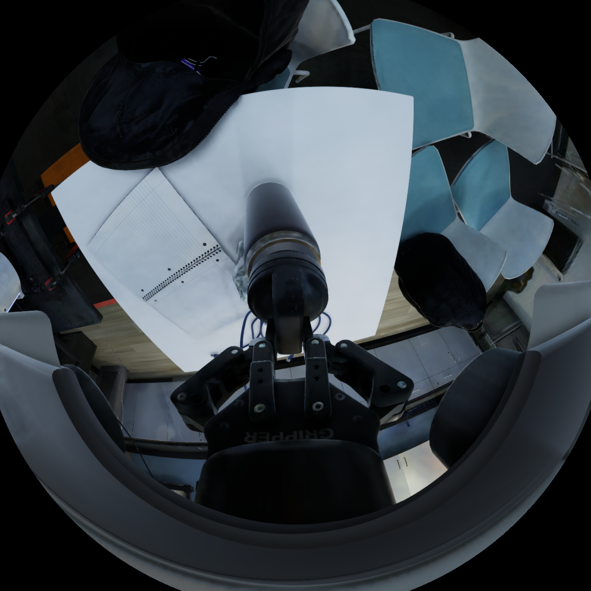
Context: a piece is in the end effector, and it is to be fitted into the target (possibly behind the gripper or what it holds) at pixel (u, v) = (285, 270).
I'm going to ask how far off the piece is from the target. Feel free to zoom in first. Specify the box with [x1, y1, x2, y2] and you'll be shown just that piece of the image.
[210, 180, 360, 330]
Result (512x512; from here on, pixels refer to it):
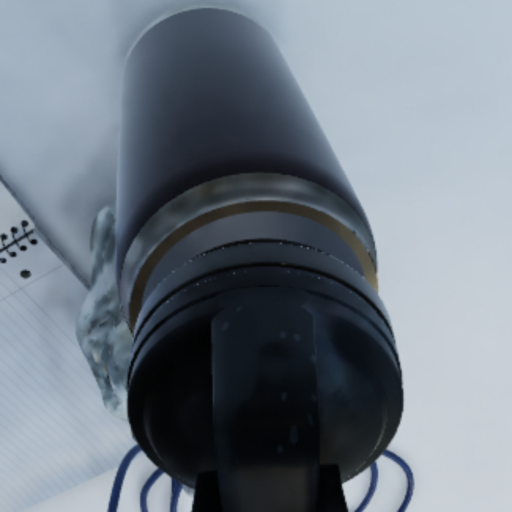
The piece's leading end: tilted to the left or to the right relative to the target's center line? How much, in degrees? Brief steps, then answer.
Leading end at (262, 334)
50 mm back along its center line: (267, 458)
If it were straight, that would be at (291, 458)
The difference has a component of 23.9 px to the left
At about 3.87 px/mm, that's 23.9 / 3.87 = 6.2 mm
Its back end leans asin(6.2 / 50) = 7° that way, so its leading end points to the right
Final answer: 7 deg right
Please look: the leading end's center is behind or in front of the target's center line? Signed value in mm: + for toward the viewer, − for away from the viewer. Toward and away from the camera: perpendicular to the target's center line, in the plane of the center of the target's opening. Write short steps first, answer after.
Leading end at (262, 334), target at (255, 309)
Gap along the axis ≈ 6.0 mm
Pushed straight in, it lands at (260, 322)
Its miss has a component of 13.2 px away from the viewer
Scale that way ≈ 2.49 px/mm
Offset = 13.2 / 2.49 = 5.3 mm
Final answer: -5.3
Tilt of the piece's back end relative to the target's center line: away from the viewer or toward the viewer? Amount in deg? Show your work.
If it were straight, the piece would be seen about 41° from end-on
It's seen about 40° from end-on
Its back end leans 41 - 40 = 1° toward the viewer, so its leading end points away from the viewer
Final answer: 1 deg toward
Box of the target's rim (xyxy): [141, 211, 366, 391]
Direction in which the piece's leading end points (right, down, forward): [-0.05, -0.70, 0.72]
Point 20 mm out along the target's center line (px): (265, 352)
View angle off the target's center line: 39 deg
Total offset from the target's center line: 5.3 mm
